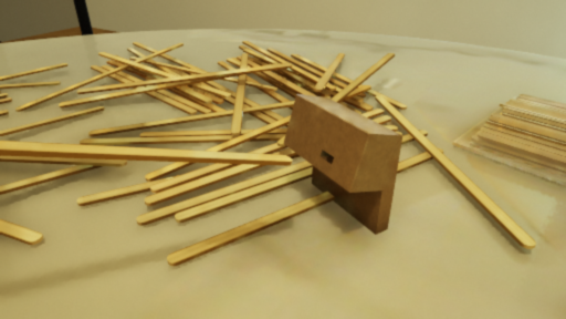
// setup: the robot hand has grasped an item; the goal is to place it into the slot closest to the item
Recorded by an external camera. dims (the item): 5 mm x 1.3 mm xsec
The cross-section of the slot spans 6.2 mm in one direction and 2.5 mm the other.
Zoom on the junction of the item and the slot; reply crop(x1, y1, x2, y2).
crop(160, 40, 340, 220)
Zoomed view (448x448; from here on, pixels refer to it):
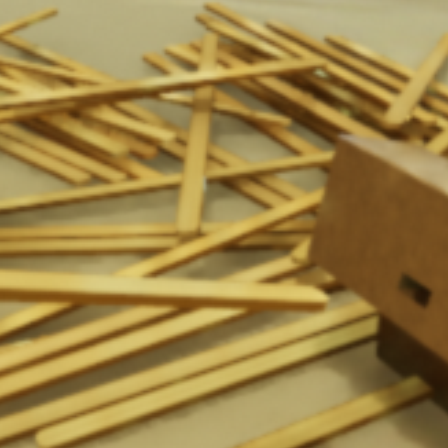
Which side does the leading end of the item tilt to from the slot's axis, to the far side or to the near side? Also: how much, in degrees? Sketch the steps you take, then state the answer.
If it were straight, the item would be seen about 53° from end-on
It's seen about 59° from end-on
Its back end leans 59 - 53 = 6° to the far side, so its leading end points to the near side
Answer: 6° to the near side
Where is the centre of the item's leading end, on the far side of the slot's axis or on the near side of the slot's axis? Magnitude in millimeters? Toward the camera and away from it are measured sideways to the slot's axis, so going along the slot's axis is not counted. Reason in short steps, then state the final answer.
Leading end at x=324, y=299, slot at x=414, y=290
Gap along the axis ≈ 16.4 mm
Pushed straight in, it lands at x=425, y=299
Its miss has a component of 11.6 px to the near side
Scale that way ≈ 5.24 px/mm
Offset = 11.6 / 5.24 = 2.2 mm
Answer: 2.2 mm to the near side
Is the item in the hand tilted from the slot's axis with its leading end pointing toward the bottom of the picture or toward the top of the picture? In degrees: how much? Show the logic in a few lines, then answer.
Leading end at x=324, y=299
30 mm back along its center line: x=76, y=288
If it were straight, that would be at x=87, y=298
The difference has a component of 10.0 px toward the top of the picture
At about 9.74 px/mm, that's 10.0 / 9.74 = 1.0 mm
Its back end leans asin(1.0 / 30) = 2° that way, so its leading end points toward the bottom of the picture
Answer: 2° down
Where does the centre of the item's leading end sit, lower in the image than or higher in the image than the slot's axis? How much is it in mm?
1.1 mm lower
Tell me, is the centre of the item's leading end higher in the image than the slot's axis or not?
no
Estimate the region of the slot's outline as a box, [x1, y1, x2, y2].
[397, 272, 432, 309]
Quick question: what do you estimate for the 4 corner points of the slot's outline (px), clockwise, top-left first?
x=402, y=272, x=432, y=291, x=426, y=309, x=397, y=289
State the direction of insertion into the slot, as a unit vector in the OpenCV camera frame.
[0.81, 0.00, 0.59]
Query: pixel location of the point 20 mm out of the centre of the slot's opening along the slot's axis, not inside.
x=288, y=289
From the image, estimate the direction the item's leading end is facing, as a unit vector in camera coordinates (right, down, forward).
[0.87, 0.04, 0.49]
